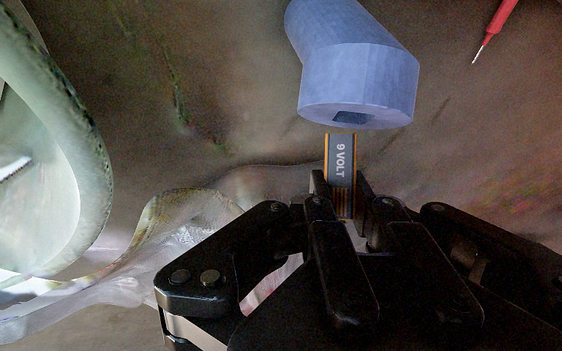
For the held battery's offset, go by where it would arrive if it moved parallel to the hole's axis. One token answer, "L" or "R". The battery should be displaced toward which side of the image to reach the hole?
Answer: R
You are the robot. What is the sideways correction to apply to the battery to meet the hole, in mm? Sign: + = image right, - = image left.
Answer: +5.3 mm
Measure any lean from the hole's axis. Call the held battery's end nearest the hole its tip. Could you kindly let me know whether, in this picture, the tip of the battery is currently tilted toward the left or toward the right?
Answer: The tip is tilted toward the left.
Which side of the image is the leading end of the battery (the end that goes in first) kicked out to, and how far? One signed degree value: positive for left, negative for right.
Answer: 6.0°
